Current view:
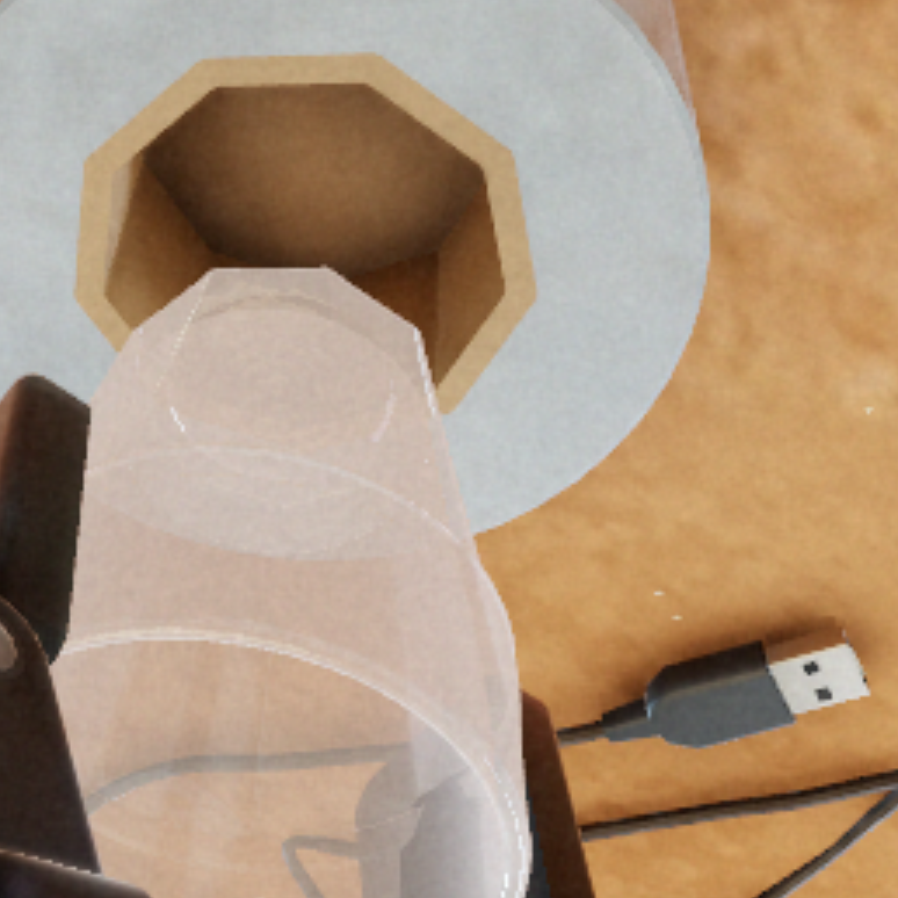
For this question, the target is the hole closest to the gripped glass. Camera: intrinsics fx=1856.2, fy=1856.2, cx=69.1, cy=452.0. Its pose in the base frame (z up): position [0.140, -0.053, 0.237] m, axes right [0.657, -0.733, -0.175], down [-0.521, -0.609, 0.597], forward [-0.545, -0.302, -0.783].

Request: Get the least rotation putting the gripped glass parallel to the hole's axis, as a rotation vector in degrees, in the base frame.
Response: [-1, 1, 0]

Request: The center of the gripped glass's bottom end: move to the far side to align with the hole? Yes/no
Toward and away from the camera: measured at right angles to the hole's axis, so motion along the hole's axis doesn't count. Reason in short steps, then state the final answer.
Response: Leading end at (278, 389), hole at (298, 262)
Gap along the axis ≈ 23.3 mm
Pushed straight in, it lands at (295, 276)
Its miss has a component of 14.1 px to the far side
Scale that way ≈ 7.31 px/mm
Offset = 14.1 / 7.31 = 1.9 mm
Answer: no

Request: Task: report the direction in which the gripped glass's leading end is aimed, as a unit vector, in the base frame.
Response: [0.02, 0.02, -1.00]

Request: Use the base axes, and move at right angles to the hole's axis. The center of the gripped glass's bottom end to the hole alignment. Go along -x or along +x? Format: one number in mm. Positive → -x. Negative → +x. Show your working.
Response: Move right ≈ 0.0 mm, along [0.63, -0.78, 0.00]
Move to the far side ≈ -1.9 mm, along [-0.78, -0.63, 0.00]
x: 0.0 × 0.63 + -1.9 × -0.78 = 1.5 mm
Answer: -1.5

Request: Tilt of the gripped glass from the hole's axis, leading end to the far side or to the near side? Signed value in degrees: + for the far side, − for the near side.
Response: -2

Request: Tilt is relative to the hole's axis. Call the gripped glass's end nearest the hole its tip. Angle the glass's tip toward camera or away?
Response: away

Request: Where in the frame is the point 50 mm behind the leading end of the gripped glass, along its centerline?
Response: (229, 729)

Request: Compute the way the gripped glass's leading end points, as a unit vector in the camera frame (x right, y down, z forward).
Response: [0.17, -0.62, 0.77]

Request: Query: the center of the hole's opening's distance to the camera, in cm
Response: 22.0 cm
